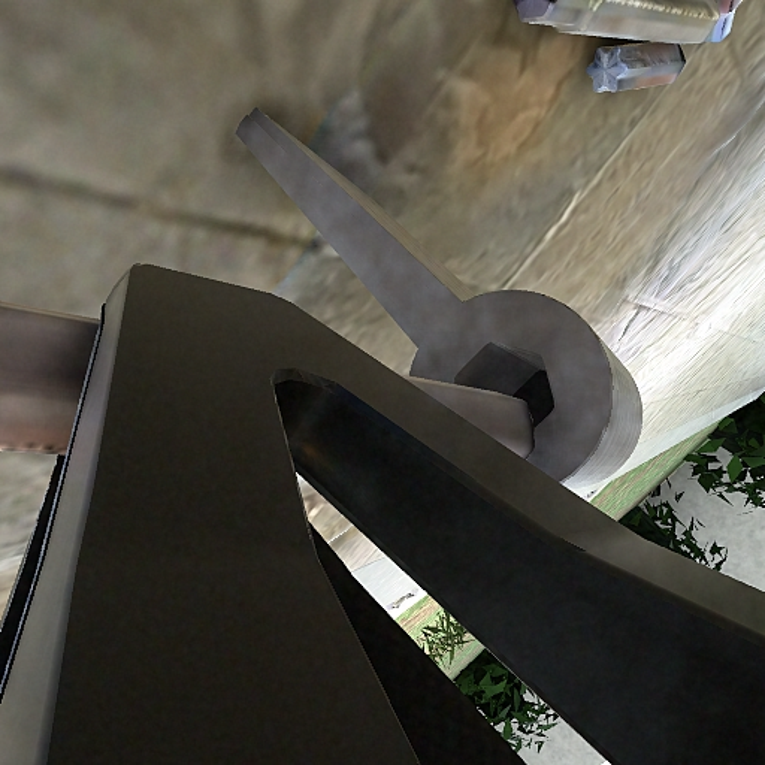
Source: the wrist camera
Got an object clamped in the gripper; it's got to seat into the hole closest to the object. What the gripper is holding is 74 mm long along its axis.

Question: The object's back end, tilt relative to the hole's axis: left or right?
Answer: left
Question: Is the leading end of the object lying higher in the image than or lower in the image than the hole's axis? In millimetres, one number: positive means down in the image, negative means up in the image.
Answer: 5.6
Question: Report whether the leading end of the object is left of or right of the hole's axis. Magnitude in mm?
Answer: right, 1.0 mm
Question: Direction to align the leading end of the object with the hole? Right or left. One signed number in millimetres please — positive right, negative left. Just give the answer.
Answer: -1.0
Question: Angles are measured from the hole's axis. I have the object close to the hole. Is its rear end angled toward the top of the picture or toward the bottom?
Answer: Top
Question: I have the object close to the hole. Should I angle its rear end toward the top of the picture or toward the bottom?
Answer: Bottom
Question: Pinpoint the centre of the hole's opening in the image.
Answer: x=502, y=392
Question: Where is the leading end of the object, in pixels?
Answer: x=503, y=435
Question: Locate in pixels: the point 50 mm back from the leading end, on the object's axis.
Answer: x=98, y=386
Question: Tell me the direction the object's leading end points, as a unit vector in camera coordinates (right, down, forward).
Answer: [0.73, 0.12, 0.67]
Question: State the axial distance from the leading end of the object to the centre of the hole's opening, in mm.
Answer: 3.8 mm
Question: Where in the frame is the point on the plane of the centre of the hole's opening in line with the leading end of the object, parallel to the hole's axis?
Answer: x=511, y=436
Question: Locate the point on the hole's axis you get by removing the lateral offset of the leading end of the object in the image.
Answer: x=494, y=389
